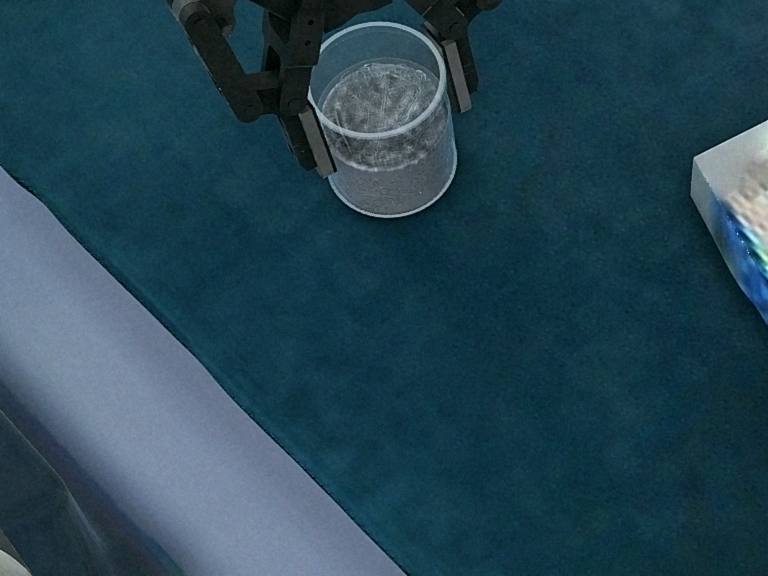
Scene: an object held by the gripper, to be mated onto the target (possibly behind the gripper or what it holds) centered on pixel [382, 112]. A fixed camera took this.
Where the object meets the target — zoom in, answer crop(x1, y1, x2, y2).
crop(250, 0, 550, 300)
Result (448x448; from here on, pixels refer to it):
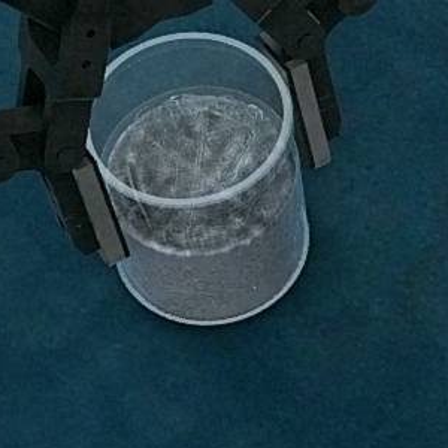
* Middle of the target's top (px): (198,168)
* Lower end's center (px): (188,131)
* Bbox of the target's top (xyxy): [97, 84, 299, 254]
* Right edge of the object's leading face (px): (292,112)
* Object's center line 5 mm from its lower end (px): (186,121)
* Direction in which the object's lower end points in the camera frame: [0.09, 0.49, 0.87]
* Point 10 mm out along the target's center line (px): (194,149)
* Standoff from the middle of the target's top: 15.3 mm
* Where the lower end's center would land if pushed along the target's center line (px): (194,161)
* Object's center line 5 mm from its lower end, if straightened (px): (186,121)
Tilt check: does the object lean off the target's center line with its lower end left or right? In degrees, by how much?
0 deg
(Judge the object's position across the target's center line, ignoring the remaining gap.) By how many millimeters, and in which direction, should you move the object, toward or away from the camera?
2.5 mm toward the camera
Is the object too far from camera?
Yes
